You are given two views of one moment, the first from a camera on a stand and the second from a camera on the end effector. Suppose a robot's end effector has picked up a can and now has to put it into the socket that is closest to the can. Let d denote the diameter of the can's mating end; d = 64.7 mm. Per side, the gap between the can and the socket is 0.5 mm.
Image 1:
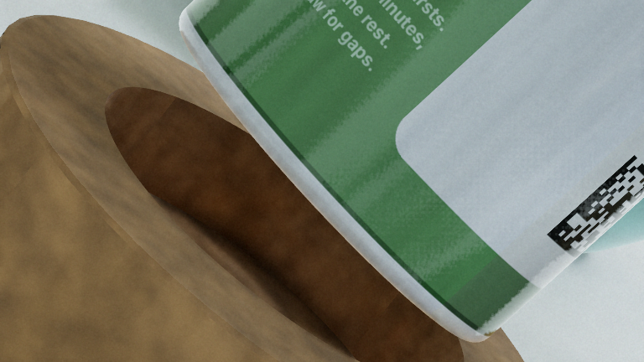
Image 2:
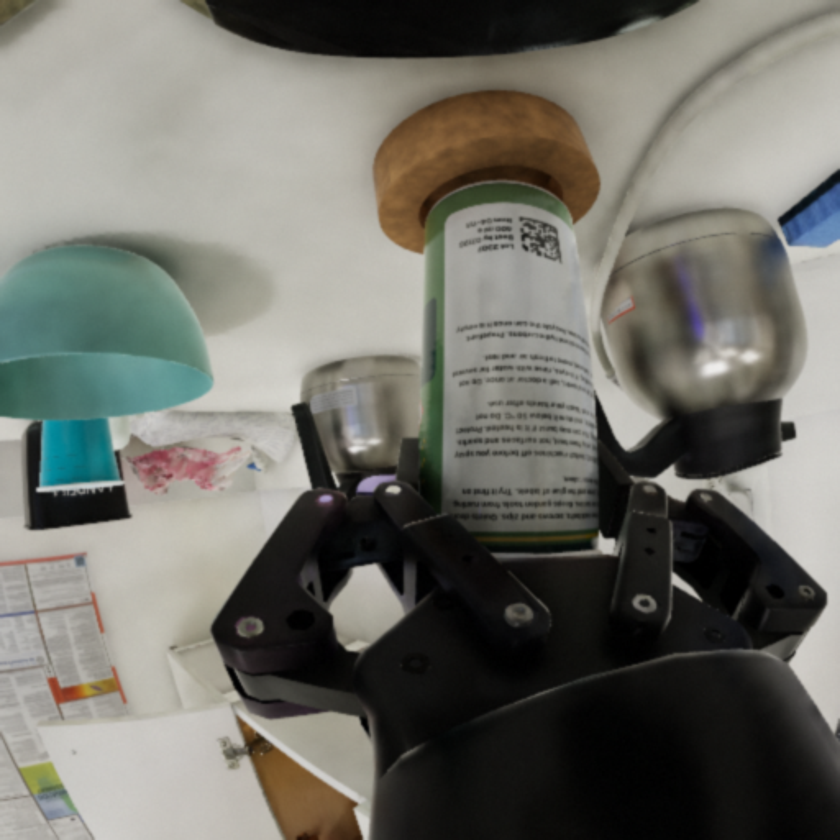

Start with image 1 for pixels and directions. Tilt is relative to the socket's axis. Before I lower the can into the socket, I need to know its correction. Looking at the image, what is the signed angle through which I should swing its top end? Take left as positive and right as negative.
8°
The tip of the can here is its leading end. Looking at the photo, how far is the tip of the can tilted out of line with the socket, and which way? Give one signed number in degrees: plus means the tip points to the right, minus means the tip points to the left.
-8°
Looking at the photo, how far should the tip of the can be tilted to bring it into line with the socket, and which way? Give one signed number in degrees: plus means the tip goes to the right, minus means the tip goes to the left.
8°
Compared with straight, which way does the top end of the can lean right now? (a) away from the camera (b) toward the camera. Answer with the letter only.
a
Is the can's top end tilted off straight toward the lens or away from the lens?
Away from the lens, 9 degrees.
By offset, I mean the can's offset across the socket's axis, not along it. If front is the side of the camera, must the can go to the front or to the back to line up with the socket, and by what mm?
To the back, 1.1 mm.
